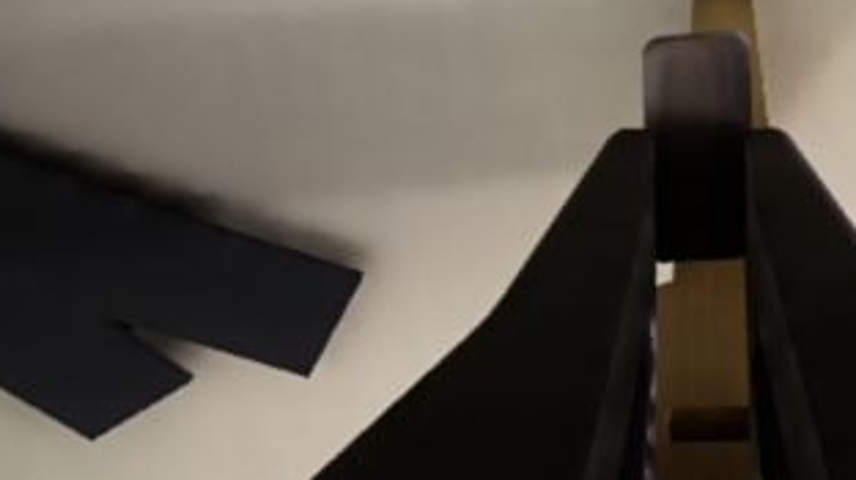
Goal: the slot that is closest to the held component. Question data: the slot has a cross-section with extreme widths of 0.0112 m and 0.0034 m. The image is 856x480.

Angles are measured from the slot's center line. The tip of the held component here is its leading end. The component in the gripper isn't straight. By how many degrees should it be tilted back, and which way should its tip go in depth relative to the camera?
16.5°, tip away from the camera
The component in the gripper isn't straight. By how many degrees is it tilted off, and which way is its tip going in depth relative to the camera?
16.5°, tip toward the camera
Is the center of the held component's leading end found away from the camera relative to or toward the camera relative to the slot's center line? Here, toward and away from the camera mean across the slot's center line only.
away
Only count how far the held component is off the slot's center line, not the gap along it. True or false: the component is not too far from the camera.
False
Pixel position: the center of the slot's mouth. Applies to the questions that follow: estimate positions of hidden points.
(735, 423)
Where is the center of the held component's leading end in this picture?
(700, 256)
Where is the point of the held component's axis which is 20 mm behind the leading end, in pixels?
(692, 36)
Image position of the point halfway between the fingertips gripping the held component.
(700, 186)
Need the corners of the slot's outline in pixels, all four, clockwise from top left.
(667, 408), (801, 404), (804, 439), (667, 442)
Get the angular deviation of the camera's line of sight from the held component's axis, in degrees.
58.3 degrees
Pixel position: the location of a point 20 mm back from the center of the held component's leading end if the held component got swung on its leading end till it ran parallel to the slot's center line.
(693, 76)
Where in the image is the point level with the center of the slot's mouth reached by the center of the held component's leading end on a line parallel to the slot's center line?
(703, 335)
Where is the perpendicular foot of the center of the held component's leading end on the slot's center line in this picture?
(734, 344)
